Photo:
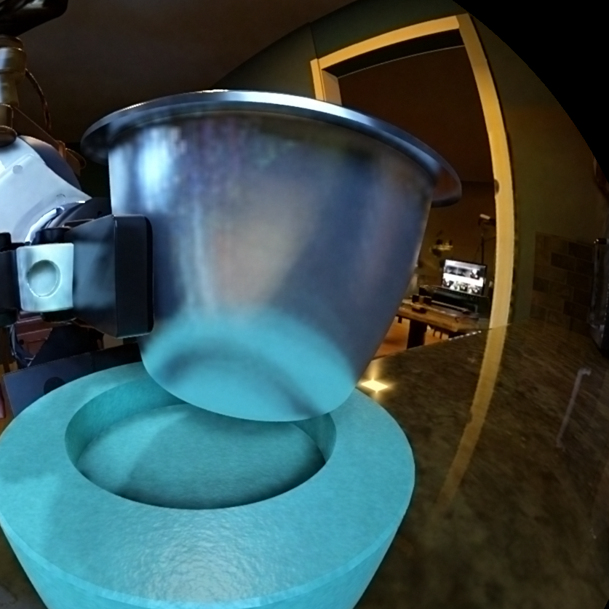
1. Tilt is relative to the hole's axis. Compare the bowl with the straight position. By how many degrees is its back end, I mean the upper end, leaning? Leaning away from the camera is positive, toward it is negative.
-6°
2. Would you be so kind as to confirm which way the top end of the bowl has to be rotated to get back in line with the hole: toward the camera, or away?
Away
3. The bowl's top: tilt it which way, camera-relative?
Away from the camera.
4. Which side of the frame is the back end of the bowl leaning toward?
Right
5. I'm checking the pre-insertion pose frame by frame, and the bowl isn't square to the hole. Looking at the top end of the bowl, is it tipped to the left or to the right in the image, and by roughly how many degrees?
To the right, about 7°
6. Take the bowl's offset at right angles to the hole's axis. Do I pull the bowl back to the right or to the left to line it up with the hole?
left
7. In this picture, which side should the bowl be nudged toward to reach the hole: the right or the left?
It should be nudged toward the left.
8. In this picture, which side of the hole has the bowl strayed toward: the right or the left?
It has strayed toward the right.
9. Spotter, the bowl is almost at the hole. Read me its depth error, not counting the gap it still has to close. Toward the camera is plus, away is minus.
-17.7 mm
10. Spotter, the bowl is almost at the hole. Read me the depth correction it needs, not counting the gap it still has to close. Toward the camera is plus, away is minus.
+17.7 mm
